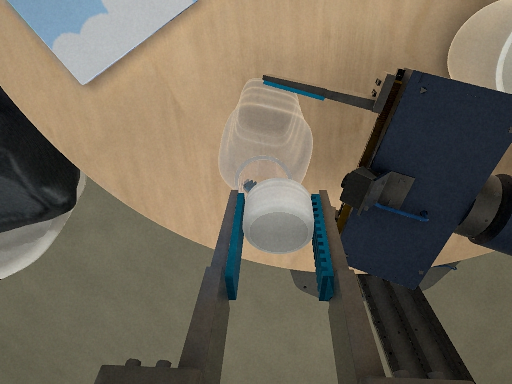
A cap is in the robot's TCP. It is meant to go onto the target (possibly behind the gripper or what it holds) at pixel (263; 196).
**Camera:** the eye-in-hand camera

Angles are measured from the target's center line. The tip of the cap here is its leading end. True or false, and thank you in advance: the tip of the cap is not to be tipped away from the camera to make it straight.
False

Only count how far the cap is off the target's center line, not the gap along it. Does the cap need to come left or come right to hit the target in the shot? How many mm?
Left, 7.8 mm

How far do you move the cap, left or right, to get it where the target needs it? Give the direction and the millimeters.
7.8 mm left

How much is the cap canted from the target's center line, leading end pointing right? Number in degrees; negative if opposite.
1
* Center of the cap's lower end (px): (278,201)
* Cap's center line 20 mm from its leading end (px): (278,230)
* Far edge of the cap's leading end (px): (277,223)
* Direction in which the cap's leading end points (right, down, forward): [0.05, -0.63, 0.77]
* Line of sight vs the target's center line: 29°
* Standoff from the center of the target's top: 7.0 mm
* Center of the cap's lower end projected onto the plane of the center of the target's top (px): (278,194)
